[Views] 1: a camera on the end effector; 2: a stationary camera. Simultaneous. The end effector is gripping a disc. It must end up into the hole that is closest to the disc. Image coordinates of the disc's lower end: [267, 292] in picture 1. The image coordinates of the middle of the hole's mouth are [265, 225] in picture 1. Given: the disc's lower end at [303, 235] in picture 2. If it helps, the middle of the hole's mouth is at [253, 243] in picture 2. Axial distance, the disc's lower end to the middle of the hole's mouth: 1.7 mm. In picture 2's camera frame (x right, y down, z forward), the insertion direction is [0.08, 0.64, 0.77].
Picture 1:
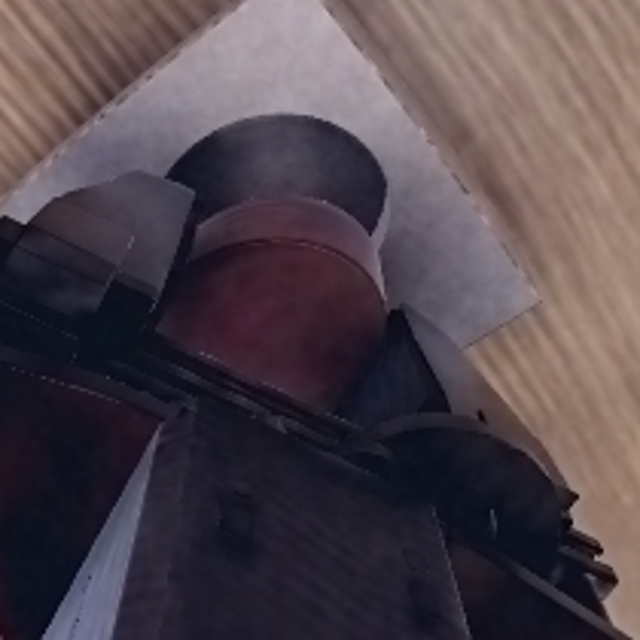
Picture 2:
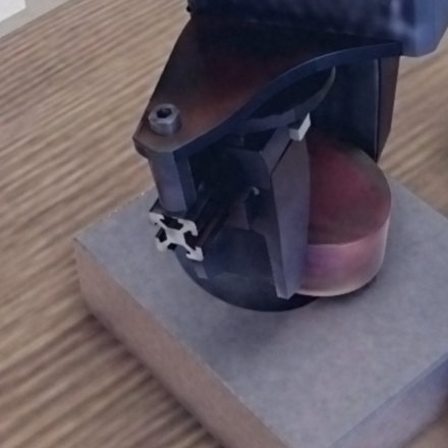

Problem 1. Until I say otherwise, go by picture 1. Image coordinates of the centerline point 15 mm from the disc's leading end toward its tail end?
[260, 337]

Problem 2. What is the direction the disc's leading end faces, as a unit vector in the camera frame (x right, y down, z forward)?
[0.13, -0.51, 0.85]

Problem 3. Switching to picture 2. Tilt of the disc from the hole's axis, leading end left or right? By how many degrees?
0°

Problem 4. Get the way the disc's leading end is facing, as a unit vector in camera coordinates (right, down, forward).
[0.07, 0.65, 0.75]

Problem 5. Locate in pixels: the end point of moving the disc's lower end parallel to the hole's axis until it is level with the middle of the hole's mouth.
[303, 239]

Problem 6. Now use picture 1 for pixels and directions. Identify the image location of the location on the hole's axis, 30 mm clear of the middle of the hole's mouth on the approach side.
[246, 312]

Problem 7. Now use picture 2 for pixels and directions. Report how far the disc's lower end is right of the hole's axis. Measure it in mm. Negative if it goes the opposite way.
11.6

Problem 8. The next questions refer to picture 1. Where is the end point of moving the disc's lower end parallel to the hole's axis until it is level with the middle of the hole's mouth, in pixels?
[268, 287]

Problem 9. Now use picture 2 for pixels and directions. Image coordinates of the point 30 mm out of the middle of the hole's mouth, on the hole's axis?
[256, 156]

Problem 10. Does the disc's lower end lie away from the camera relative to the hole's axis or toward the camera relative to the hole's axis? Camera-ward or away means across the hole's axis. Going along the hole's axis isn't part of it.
away

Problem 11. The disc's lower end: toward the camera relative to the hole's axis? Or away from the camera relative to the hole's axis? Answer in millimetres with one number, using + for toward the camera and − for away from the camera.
-1.8
